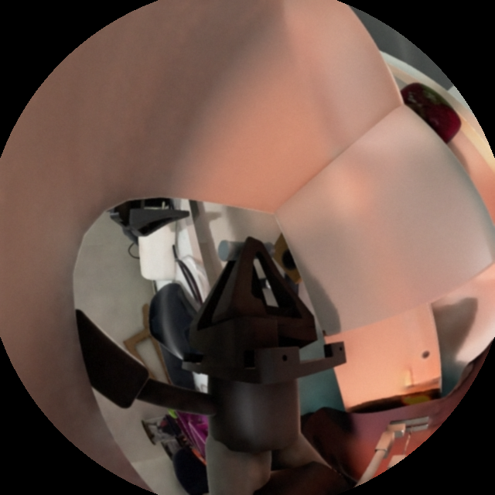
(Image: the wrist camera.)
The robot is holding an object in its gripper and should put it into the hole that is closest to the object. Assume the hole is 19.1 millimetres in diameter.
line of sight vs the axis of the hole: 37°
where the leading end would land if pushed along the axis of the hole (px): [288, 249]
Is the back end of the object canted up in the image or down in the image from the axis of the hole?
up
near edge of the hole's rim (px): [297, 259]
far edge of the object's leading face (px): [262, 251]
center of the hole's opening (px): [289, 259]
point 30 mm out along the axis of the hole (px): [270, 262]
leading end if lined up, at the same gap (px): [270, 262]
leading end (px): [268, 250]
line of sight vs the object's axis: 43°
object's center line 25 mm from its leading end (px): [248, 250]
